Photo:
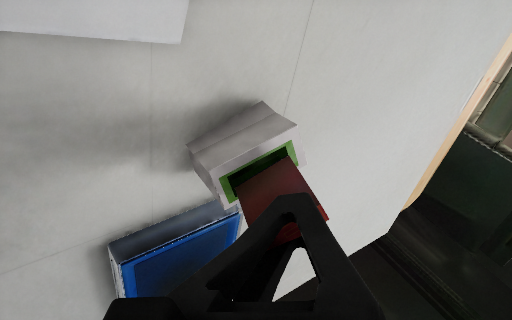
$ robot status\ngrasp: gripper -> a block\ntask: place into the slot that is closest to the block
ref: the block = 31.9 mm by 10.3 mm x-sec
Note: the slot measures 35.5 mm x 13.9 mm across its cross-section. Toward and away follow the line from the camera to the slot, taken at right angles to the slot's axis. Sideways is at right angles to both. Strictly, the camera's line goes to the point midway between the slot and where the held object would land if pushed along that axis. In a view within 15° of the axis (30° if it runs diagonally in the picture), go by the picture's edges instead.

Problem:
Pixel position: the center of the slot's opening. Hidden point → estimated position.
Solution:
x=260, y=171
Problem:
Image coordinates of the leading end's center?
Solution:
x=265, y=177
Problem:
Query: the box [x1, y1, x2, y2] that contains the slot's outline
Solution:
[226, 145, 291, 197]
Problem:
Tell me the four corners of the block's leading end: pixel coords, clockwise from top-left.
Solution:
x=234, y=186, x=288, y=153, x=296, y=167, x=243, y=199
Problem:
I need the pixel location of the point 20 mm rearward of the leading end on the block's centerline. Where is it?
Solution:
x=276, y=199
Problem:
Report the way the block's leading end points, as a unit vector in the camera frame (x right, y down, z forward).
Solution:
[-0.24, -0.49, 0.84]
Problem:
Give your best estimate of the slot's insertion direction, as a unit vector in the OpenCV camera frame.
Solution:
[-0.43, -0.37, 0.82]
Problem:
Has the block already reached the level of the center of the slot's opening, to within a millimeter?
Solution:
no
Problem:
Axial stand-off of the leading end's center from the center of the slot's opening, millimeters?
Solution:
7.4 mm
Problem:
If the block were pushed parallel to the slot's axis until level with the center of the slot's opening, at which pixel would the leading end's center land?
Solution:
x=259, y=171
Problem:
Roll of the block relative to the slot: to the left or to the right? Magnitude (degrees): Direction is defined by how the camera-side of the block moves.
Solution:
12.2 degrees left
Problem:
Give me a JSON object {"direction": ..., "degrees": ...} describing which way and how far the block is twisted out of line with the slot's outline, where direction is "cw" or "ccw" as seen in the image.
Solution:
{"direction": "ccw", "degrees": 12.2}
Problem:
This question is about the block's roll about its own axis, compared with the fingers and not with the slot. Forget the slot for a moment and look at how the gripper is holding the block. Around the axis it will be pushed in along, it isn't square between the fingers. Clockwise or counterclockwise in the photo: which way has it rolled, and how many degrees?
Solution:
counterclockwise, 11.1 degrees
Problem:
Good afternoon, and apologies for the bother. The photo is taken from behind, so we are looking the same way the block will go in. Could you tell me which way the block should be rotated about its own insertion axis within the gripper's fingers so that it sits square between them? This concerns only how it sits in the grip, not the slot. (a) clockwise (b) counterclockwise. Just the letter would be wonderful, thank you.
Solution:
a
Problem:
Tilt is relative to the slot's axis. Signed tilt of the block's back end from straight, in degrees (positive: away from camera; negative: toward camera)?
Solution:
-3.7°
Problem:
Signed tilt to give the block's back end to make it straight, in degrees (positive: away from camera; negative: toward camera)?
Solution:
+3.7°
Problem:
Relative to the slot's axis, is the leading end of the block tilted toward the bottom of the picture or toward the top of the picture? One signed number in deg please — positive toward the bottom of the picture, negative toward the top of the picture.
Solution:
-12.5
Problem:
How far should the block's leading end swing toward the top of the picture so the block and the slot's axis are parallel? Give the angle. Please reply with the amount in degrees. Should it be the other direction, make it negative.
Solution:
-12.5
